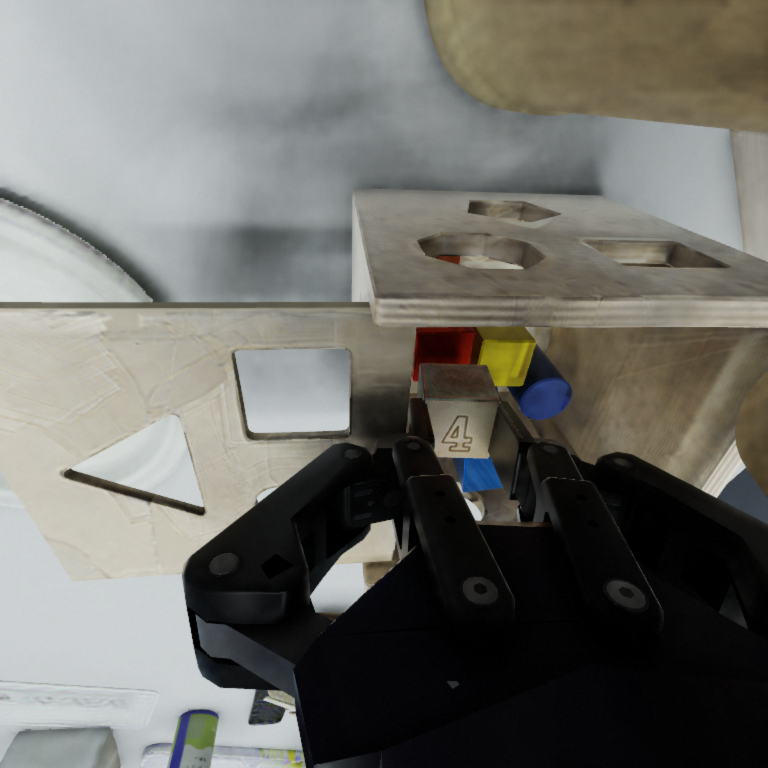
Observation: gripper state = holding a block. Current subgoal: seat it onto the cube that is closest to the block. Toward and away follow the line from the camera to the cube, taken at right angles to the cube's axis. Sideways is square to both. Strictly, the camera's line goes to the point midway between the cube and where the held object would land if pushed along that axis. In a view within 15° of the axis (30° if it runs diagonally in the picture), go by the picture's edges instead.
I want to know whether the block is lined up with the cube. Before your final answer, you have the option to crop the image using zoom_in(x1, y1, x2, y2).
zoom_in(350, 310, 540, 500)
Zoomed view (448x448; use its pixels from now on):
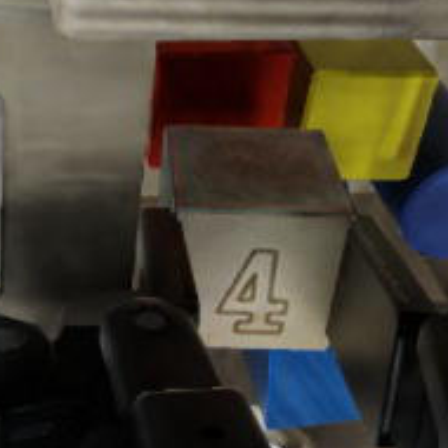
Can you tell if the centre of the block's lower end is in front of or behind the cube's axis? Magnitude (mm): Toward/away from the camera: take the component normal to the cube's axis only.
0 mm
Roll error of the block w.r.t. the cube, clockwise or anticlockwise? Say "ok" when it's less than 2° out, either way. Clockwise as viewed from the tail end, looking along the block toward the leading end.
ok
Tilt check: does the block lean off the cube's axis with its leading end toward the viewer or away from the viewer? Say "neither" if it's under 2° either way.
Away
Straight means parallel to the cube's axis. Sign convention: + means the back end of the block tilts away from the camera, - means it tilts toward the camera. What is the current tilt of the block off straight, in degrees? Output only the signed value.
-5
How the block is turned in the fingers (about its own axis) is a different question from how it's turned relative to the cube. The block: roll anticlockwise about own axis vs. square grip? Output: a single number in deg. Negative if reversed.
0
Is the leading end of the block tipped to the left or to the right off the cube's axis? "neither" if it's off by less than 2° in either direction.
Right
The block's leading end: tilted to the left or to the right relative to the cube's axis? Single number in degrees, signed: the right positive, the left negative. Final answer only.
5
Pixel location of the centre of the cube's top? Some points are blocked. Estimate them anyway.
(220, 112)
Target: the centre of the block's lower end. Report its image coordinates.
(235, 192)
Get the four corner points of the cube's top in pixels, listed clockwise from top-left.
(157, 53), (296, 49), (277, 166), (148, 171)
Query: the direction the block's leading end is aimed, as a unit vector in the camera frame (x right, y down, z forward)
[0.01, -0.54, 0.84]
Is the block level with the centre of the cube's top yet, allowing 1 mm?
No
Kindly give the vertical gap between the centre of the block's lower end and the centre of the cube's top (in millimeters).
27 mm
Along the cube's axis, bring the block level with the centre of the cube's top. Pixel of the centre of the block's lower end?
(206, 118)
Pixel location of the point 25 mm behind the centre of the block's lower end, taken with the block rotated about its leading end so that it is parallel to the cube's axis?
(269, 278)
